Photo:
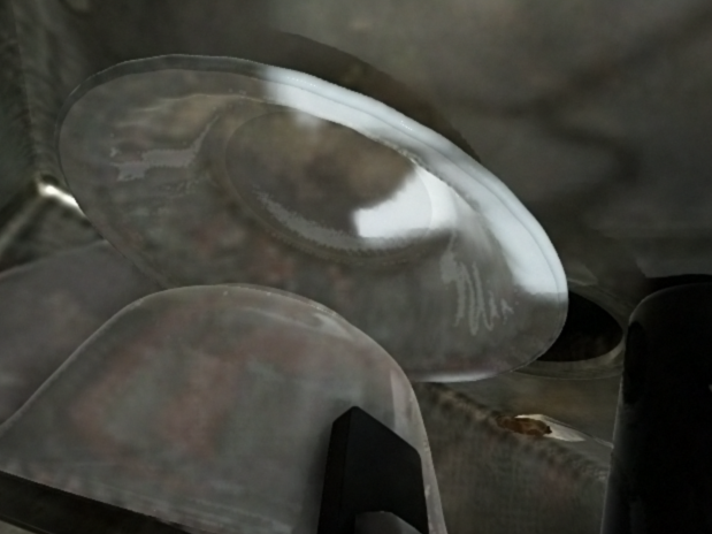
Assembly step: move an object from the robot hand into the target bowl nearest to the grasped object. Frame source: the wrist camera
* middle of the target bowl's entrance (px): [290, 275]
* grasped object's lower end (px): [278, 319]
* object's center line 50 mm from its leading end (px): [236, 464]
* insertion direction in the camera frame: [0.32, -0.77, 0.55]
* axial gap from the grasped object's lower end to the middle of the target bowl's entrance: 13 mm
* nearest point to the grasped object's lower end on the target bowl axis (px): [276, 306]
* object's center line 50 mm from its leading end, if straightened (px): [219, 458]
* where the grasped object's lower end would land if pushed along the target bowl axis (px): [290, 289]
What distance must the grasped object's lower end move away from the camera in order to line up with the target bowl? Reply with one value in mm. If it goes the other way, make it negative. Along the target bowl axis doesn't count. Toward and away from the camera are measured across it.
-11
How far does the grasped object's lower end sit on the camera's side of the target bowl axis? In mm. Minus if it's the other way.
-11
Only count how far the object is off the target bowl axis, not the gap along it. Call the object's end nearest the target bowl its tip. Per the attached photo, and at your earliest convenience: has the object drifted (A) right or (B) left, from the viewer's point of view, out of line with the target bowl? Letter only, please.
A
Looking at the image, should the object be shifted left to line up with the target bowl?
Yes
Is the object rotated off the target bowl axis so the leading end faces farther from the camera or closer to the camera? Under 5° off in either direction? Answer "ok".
ok
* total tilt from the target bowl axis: 6.6°
